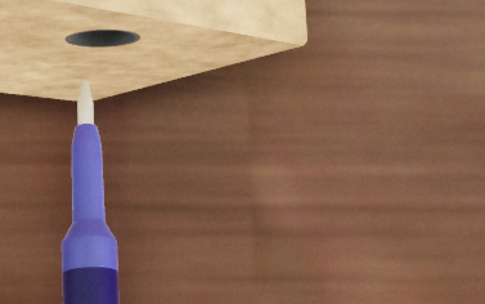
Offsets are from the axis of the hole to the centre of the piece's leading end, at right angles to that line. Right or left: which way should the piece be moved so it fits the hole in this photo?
right
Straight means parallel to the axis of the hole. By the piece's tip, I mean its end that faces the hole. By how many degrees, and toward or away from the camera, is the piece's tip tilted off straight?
11 degrees, away from the camera.
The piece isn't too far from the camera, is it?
No, it isn't.
